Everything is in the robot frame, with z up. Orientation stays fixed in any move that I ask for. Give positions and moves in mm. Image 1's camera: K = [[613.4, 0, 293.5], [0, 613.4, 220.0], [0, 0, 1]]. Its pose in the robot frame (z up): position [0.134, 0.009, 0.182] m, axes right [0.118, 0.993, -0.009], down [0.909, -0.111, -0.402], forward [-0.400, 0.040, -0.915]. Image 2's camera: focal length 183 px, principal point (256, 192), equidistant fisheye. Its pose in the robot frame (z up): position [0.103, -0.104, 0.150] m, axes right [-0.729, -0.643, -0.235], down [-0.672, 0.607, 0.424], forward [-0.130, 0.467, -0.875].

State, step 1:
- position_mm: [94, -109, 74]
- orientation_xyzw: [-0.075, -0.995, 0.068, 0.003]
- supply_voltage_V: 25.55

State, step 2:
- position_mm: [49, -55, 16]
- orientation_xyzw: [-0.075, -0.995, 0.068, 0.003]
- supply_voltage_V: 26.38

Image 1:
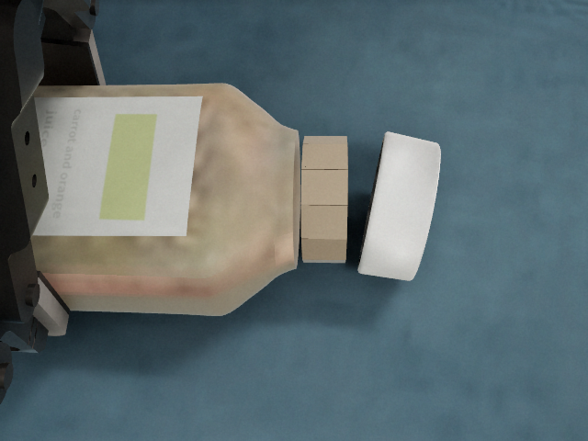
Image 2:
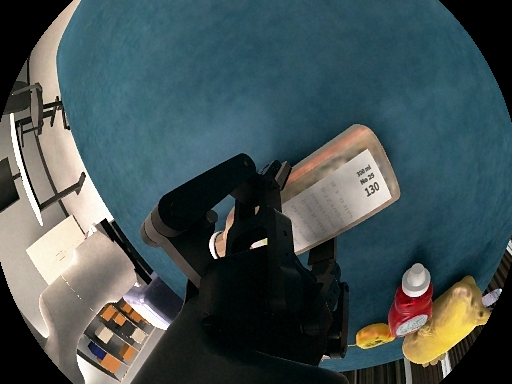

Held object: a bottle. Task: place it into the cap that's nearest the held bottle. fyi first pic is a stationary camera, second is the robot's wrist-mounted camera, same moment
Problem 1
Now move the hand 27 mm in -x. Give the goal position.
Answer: [22, -55, 16]
